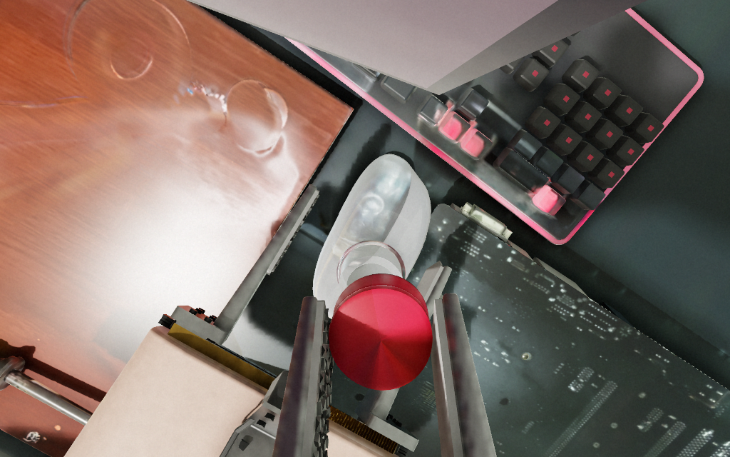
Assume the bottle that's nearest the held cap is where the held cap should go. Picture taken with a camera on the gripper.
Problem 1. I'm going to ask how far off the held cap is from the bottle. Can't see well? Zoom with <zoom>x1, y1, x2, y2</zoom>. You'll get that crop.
<zoom>310, 210, 520, 420</zoom>
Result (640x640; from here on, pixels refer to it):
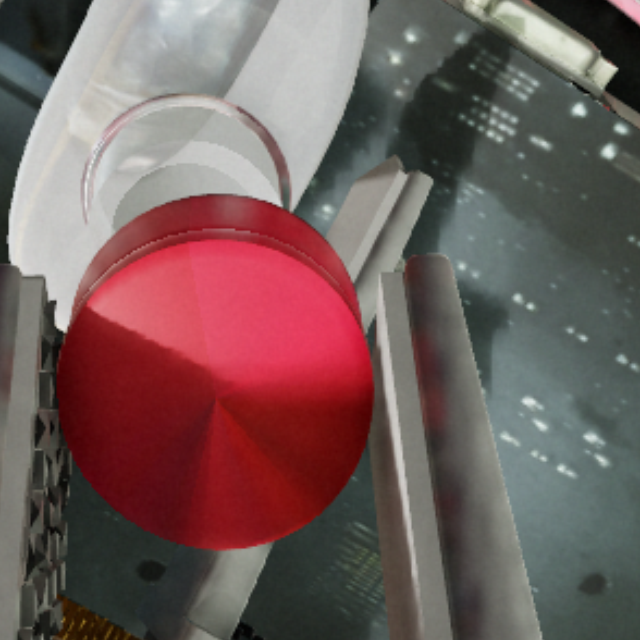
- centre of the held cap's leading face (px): (217, 338)
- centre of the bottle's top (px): (186, 236)
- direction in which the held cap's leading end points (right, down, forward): [0.04, -0.13, 0.99]
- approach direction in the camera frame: [0.01, -0.21, 0.98]
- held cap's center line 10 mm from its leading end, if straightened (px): (219, 378)
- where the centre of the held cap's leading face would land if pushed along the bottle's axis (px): (211, 230)
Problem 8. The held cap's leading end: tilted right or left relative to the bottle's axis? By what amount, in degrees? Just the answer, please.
1 degree right
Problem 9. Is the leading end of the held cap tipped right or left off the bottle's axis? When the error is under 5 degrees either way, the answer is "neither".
neither
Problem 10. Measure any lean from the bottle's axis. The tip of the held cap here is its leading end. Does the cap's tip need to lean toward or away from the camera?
It needs to lean toward the camera.
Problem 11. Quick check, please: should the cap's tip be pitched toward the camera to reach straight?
Yes
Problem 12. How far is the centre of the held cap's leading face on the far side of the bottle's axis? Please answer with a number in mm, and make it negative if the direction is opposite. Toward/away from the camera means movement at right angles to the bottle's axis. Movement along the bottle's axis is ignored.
-0.6
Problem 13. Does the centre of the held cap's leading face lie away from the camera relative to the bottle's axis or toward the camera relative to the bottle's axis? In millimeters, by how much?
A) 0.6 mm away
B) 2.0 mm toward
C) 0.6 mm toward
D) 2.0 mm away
C
